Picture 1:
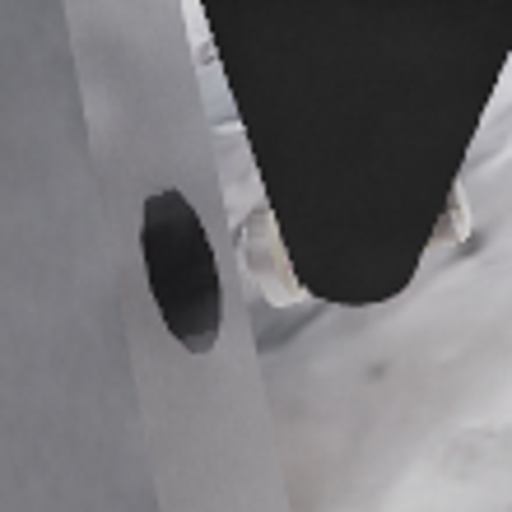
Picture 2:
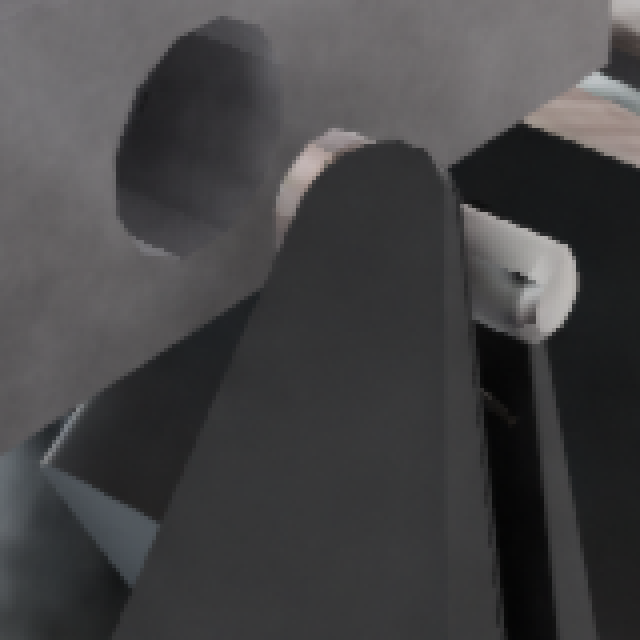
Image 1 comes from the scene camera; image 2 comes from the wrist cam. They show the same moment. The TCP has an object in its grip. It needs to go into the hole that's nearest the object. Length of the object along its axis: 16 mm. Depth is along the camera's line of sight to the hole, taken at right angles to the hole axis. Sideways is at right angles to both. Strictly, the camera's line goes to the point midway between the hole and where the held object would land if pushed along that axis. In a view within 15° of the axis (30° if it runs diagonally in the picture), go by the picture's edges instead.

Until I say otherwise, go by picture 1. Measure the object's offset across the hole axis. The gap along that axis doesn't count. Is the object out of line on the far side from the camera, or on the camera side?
On the camera side, 1.6 mm.
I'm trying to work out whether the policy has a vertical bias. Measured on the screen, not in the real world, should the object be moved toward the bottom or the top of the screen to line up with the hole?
Top
